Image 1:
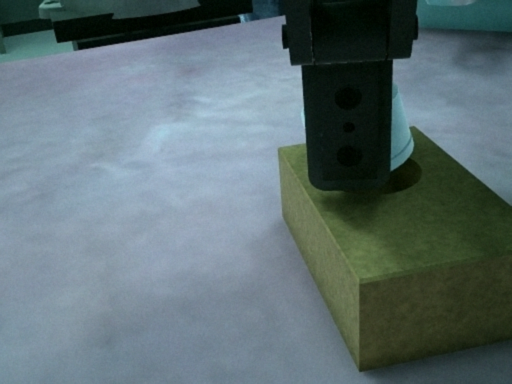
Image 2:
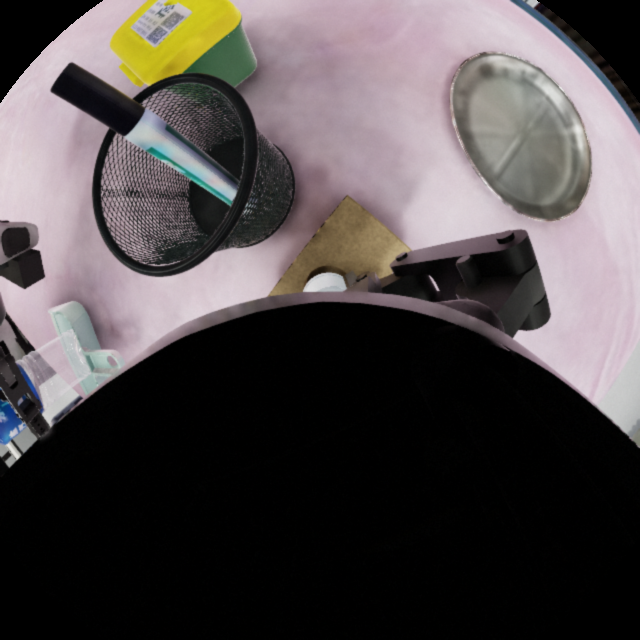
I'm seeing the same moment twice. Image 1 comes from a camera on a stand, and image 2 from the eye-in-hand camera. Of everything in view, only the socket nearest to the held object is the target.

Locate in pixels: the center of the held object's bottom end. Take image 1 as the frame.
[364, 155]
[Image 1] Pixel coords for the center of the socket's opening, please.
[370, 171]
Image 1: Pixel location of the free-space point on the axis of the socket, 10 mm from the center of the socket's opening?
[371, 141]
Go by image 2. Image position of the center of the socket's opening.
[328, 290]
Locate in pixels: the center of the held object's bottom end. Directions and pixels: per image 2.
[327, 296]
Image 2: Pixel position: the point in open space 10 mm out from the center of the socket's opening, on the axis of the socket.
[326, 294]
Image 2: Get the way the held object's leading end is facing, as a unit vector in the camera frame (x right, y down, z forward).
[-0.09, -0.51, 0.86]
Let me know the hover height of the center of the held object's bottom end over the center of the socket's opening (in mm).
4.9 mm
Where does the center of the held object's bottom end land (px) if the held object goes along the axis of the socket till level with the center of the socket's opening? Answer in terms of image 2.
[328, 293]
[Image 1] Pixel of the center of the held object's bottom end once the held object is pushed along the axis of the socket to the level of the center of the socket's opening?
[364, 169]
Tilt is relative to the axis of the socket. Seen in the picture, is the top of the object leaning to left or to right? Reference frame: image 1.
left
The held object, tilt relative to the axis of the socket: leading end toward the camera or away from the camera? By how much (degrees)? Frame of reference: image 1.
away, 5 degrees
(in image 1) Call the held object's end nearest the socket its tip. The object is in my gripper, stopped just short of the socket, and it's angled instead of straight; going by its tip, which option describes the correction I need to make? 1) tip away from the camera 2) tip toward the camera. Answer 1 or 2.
2
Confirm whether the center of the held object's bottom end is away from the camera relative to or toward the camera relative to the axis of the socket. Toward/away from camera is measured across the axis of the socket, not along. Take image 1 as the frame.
away
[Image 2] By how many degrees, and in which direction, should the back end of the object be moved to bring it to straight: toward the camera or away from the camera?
6°, toward the camera
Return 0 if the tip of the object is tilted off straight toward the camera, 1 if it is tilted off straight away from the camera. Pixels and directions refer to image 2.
0
